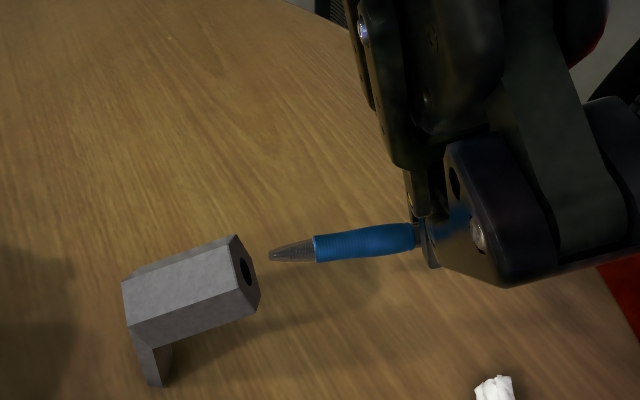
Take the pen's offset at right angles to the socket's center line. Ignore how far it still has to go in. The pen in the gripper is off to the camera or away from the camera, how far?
To the camera, 4.2 mm.

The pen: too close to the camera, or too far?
Too close

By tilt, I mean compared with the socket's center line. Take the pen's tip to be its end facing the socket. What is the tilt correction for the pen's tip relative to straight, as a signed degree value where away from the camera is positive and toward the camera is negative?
+10°

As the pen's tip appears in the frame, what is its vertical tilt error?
Tip tilted up

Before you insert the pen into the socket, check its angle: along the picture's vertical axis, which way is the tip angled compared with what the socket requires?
Up

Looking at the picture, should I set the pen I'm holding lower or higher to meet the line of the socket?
lower
